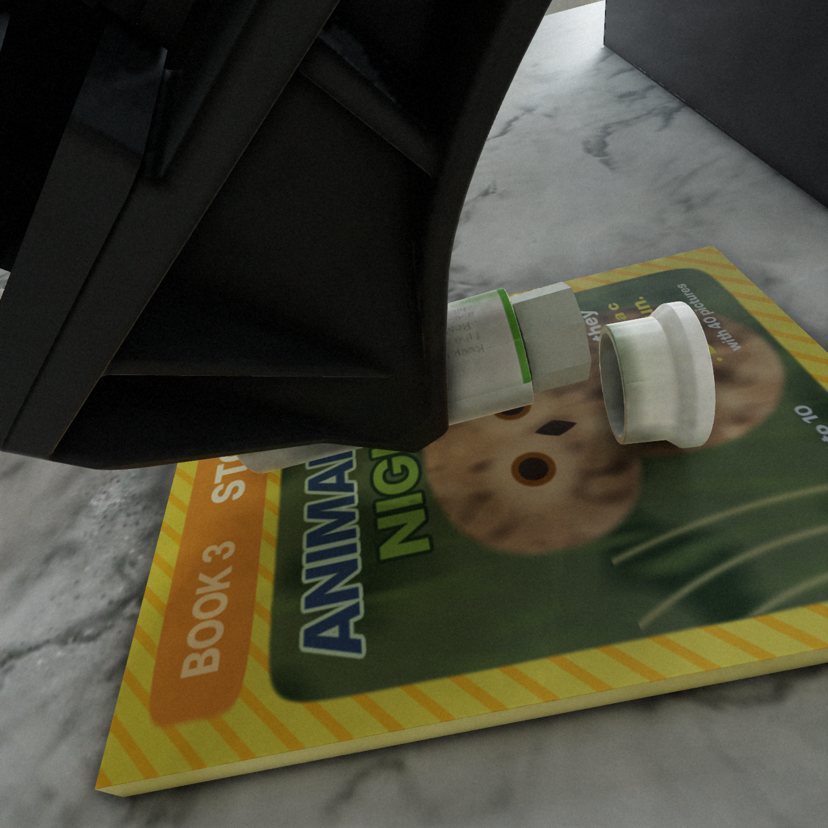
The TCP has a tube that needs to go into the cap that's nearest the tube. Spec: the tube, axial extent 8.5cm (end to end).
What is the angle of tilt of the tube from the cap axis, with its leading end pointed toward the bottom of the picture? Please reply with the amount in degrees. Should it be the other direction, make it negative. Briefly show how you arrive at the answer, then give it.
Leading end at (575, 330)
20 mm back along its center line: (492, 352)
If it were straight, that would be at (491, 344)
The difference has a component of 9.2 px toward the bottom of the picture
At about 4.13 px/mm, that's 9.2 / 4.13 = 2.2 mm
Its back end leans asin(2.2 / 20) = 6° that way, so its leading end points toward the top of the picture
Answer: -6

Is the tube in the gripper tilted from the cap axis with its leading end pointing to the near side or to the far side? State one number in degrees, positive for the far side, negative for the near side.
+4

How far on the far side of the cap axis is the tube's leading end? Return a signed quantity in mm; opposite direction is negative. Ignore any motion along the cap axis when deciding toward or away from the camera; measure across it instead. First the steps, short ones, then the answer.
Leading end at (575, 330), cap at (611, 384)
Gap along the axis ≈ 6.7 mm
Pushed straight in, it lands at (605, 325)
Its miss has a component of 1.6 px to the near side
Scale that way ≈ 0.78 px/mm
Offset = 1.6 / 0.78 = 2.1 mm
Answer: -2.1
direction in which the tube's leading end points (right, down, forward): [0.96, -0.25, -0.13]
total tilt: 7°
